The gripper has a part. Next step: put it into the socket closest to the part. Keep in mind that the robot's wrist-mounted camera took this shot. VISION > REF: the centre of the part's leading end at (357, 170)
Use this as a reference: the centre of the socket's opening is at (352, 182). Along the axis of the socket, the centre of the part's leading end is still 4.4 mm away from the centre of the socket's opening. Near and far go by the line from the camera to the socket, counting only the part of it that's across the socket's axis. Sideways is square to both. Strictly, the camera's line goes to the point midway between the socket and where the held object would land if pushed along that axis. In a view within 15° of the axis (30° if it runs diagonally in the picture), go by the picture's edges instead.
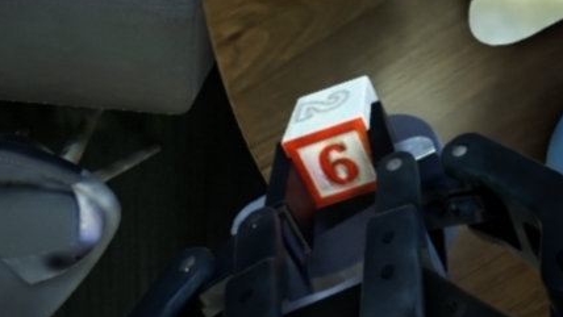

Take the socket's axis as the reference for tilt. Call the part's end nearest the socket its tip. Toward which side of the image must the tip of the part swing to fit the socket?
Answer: Right
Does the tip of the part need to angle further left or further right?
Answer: Further right
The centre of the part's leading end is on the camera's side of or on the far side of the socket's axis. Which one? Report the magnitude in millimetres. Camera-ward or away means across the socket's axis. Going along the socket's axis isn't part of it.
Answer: 3 mm to the camera's side
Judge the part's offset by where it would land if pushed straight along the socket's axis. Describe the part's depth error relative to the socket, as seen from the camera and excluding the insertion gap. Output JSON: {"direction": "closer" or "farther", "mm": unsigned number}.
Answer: {"direction": "closer", "mm": 3}
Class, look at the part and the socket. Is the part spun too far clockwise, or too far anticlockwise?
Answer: clockwise
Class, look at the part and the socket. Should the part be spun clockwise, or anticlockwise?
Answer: anticlockwise
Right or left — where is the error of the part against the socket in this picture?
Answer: Right
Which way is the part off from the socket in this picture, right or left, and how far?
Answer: Right, 4 mm
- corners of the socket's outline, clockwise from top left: (316, 174), (385, 135), (395, 192), (313, 238)
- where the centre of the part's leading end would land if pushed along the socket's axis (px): (363, 178)
